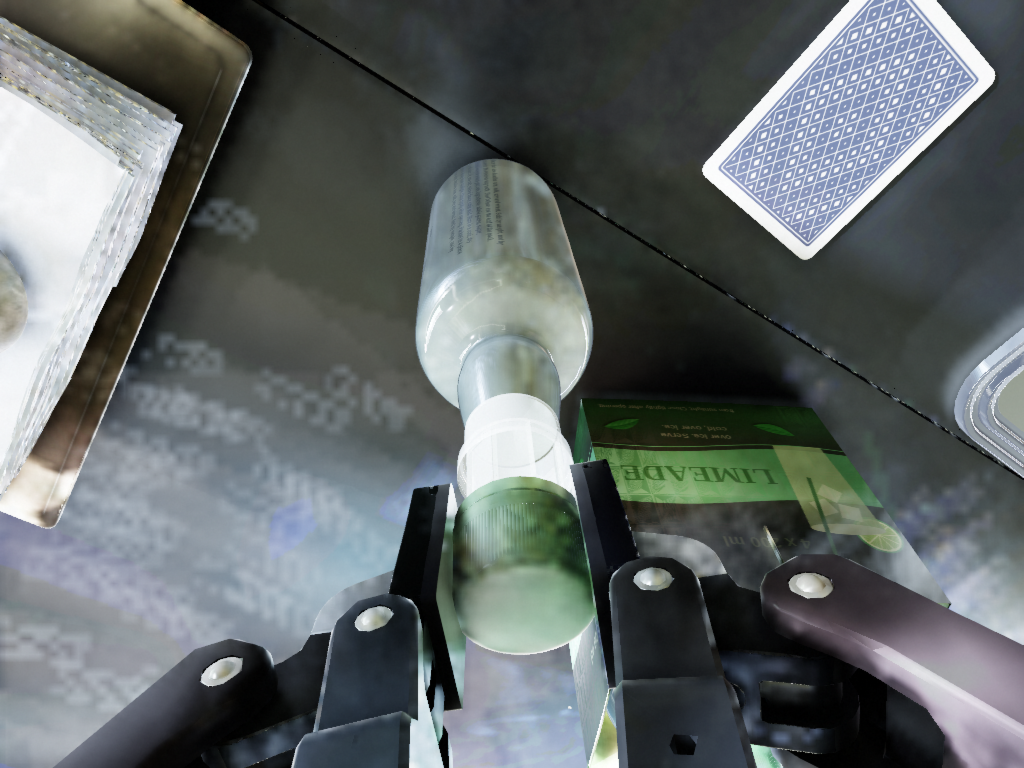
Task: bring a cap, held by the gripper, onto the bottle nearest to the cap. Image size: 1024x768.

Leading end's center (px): [519, 525]
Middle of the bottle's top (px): [519, 513]
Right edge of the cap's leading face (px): [584, 520]
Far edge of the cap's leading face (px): [522, 570]
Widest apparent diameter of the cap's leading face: 130 px
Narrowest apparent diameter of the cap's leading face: 95 px
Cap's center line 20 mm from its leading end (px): [525, 610]
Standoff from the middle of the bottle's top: 1.4 mm
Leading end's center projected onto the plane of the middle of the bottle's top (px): [518, 519]

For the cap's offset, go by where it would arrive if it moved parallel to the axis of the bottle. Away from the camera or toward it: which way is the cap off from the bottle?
away

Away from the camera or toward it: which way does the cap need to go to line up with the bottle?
toward
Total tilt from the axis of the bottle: 0.9 degrees
